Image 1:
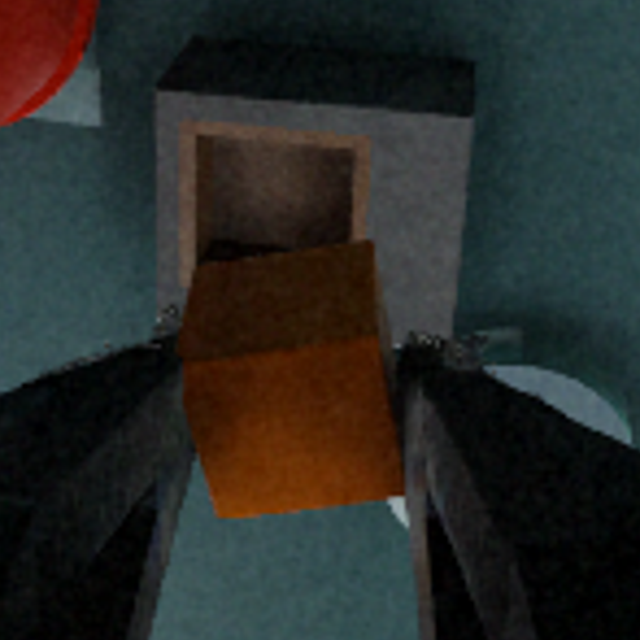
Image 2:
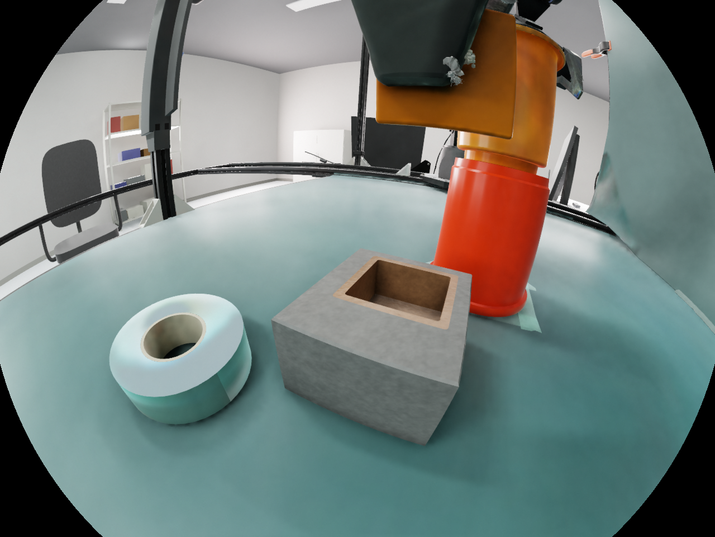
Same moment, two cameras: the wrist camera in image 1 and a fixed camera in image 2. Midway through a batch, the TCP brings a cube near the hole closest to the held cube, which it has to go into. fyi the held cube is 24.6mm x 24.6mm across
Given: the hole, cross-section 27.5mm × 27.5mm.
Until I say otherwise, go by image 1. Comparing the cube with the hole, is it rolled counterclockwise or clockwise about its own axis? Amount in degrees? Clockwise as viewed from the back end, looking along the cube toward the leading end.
13° counterclockwise
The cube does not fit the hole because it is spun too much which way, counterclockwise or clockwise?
counterclockwise
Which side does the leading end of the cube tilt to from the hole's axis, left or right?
left
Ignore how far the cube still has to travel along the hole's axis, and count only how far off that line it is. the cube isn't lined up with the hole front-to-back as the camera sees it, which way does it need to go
back, away from the camera
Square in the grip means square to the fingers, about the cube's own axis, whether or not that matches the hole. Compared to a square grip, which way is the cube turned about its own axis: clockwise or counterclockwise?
counterclockwise
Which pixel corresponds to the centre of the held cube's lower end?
[299, 328]
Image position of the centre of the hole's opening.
[272, 215]
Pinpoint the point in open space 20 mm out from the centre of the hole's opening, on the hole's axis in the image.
[252, 269]
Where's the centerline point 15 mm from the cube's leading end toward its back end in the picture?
[295, 389]
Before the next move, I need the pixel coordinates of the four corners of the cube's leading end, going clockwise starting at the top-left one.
[192, 263], [373, 236], [401, 387], [231, 411]
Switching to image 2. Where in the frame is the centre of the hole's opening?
[403, 285]
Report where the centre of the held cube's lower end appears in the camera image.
[439, 128]
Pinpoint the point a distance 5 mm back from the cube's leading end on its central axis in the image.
[440, 106]
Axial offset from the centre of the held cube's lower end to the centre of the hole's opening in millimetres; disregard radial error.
45.6 mm
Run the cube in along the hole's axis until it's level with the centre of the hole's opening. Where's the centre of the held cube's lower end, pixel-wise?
[413, 308]
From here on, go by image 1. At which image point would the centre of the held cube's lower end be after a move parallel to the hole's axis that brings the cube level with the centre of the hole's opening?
[337, 190]
